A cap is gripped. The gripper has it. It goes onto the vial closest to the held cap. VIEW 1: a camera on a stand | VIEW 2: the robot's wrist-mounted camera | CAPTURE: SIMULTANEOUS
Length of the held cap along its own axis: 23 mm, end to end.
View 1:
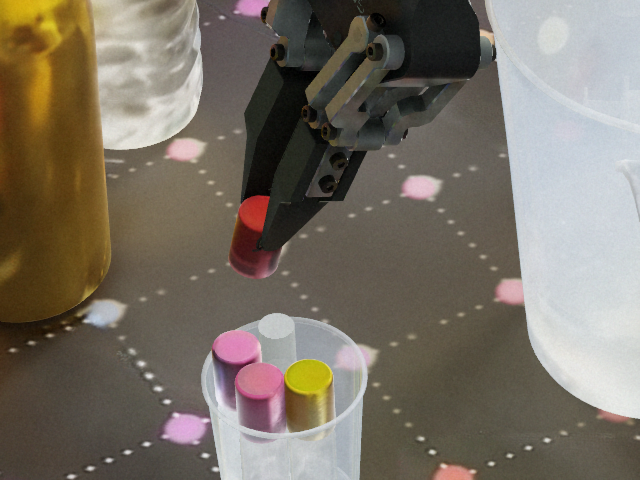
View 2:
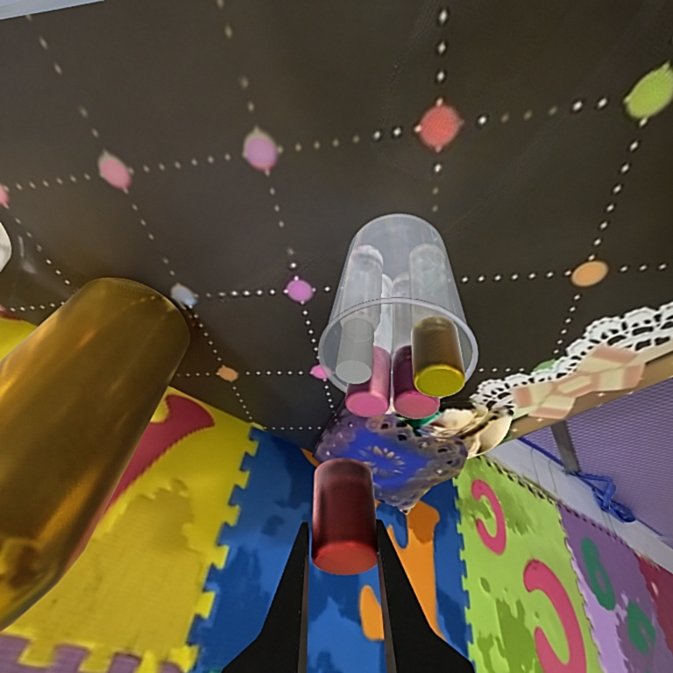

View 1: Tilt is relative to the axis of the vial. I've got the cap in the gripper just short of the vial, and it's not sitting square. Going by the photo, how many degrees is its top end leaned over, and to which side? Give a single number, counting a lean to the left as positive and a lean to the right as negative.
-11°
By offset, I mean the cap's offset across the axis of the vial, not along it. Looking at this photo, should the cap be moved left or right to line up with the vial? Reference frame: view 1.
It should be moved right.
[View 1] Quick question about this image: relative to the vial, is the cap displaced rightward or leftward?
It's displaced leftward.
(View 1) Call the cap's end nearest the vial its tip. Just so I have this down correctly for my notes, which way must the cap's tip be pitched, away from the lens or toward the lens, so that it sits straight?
Toward
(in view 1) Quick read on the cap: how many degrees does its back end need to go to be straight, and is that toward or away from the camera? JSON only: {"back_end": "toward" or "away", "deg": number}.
{"back_end": "away", "deg": 5}
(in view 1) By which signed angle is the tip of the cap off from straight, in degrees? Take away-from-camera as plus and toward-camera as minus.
+5°
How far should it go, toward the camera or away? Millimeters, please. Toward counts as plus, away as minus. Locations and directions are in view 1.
-1.9 mm
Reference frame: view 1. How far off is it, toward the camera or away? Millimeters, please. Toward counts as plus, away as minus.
+1.9 mm
